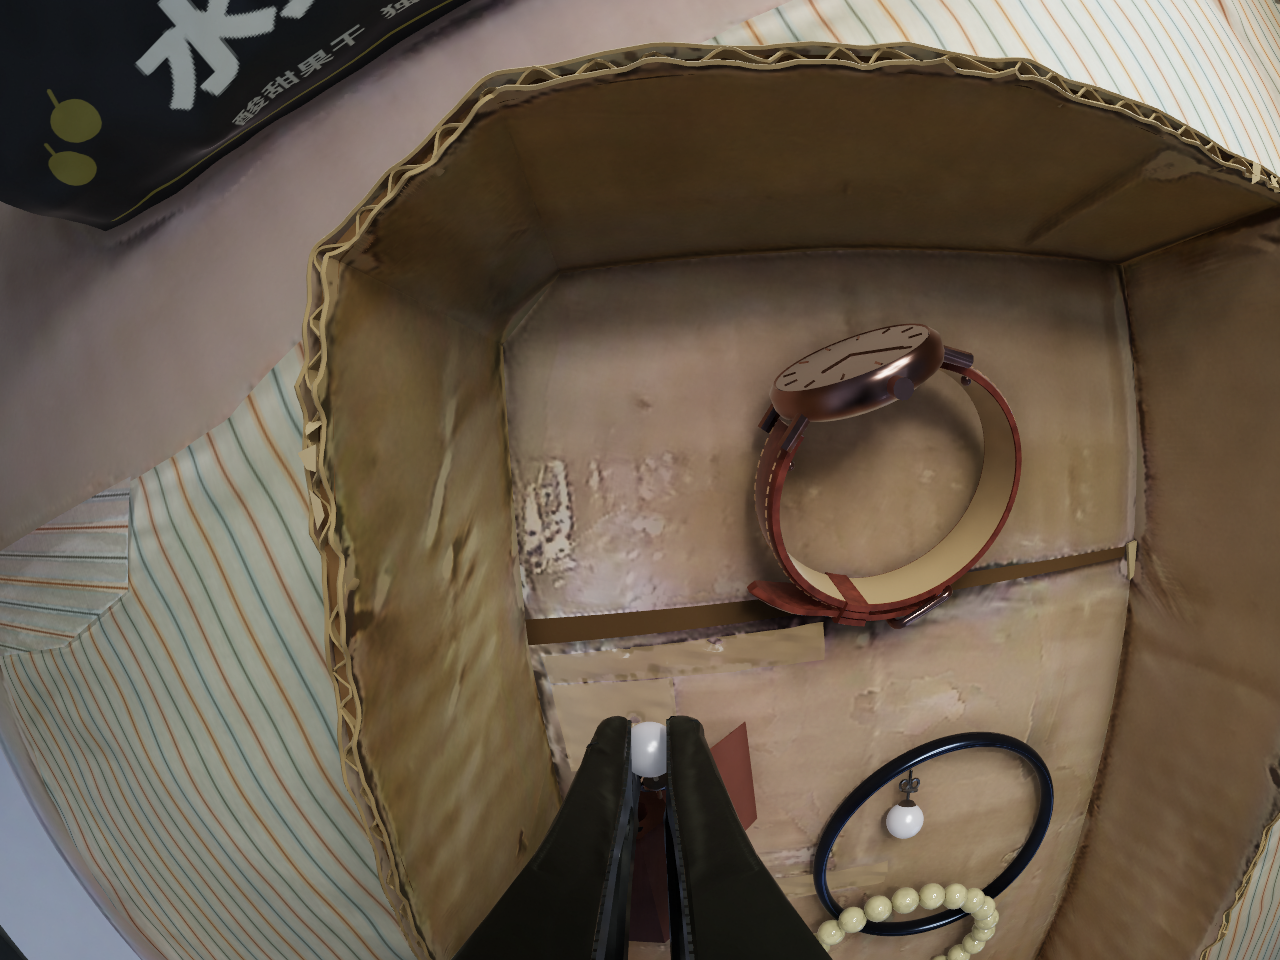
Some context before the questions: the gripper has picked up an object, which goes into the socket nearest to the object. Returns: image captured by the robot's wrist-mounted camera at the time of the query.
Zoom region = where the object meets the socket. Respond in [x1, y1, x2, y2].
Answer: [560, 650, 790, 880]
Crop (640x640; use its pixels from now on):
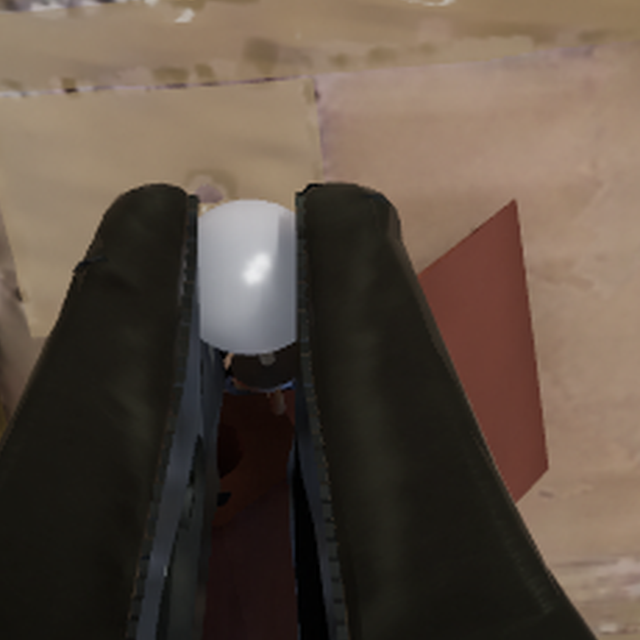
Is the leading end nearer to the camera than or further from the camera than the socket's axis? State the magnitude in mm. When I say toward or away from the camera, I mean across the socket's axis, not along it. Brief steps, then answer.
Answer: Leading end at (279, 412), socket at (183, 454)
Gap along the axis ≈ 3.5 mm
Pushed straight in, it lands at (287, 453)
Its miss has a component of 19.6 px nearer to the camera
Scale that way ≈ 8.62 px/mm
Offset = 19.6 / 8.62 = 2.3 mm
Final answer: 2.3 mm nearer
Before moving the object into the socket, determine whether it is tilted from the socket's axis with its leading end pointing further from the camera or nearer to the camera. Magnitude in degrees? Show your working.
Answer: Leading end at (279, 412)
10 mm back along its center line: (257, 314)
If it were straight, that would be at (253, 286)
The difference has a component of 23.2 px nearer to the camera
At about 8.24 px/mm, that's 23.2 / 8.24 = 2.8 mm
Its back end leans asin(2.8 / 10) = 16° that way, so its leading end points further from the camera
Final answer: 16° further
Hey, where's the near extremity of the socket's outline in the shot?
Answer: (189, 490)
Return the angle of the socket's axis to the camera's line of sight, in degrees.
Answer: 54
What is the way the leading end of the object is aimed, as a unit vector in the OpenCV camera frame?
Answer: [0.15, 0.92, 0.37]
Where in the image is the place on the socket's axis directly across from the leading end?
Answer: (173, 413)
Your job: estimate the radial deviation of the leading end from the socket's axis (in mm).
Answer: 7.0
